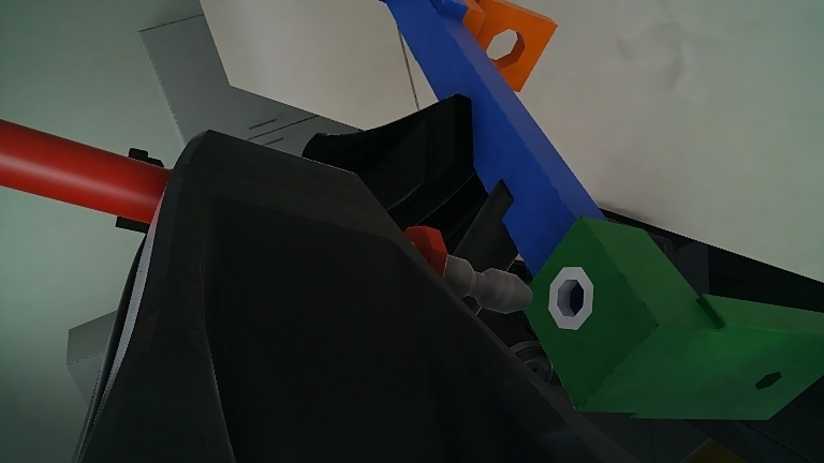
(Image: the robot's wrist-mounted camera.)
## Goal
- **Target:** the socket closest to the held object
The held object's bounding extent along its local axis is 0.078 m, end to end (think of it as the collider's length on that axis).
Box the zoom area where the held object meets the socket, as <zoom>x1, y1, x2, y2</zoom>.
<zoom>380, 140, 690, 450</zoom>
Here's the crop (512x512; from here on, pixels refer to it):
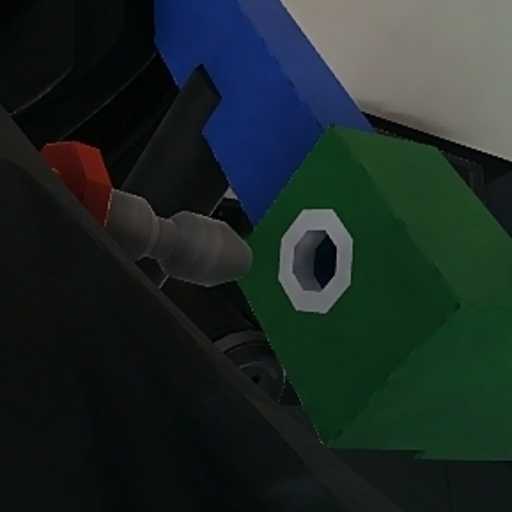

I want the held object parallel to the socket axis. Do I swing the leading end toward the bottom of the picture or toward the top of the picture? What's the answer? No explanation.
Up

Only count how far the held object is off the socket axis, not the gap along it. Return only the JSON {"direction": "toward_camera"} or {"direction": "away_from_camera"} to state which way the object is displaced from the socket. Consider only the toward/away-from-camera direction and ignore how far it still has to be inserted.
{"direction": "toward_camera"}

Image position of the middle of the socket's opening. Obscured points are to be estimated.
x=315, y=260

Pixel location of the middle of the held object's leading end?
x=243, y=261

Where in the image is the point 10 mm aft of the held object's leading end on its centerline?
x=155, y=237

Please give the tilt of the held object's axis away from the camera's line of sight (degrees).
51°

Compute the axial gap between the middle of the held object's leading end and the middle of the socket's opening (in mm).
17 mm

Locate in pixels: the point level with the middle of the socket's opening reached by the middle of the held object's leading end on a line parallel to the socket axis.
x=378, y=279
